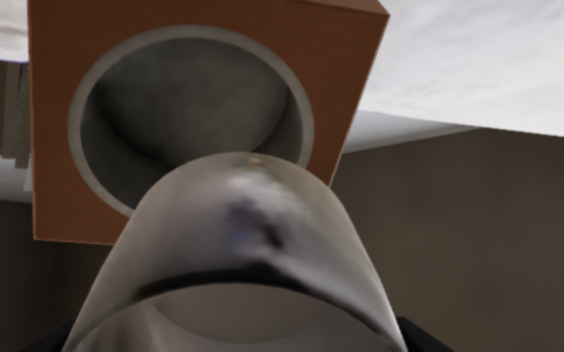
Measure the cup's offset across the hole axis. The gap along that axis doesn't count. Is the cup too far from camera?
Yes
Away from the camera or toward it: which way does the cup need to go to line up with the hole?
toward
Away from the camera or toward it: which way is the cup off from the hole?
away
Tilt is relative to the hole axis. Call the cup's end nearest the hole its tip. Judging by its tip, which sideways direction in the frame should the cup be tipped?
Left
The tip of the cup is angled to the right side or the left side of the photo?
It is angled to the right side.
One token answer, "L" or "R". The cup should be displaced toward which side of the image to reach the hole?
L
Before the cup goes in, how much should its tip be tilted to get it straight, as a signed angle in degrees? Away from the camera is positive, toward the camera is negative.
-11°
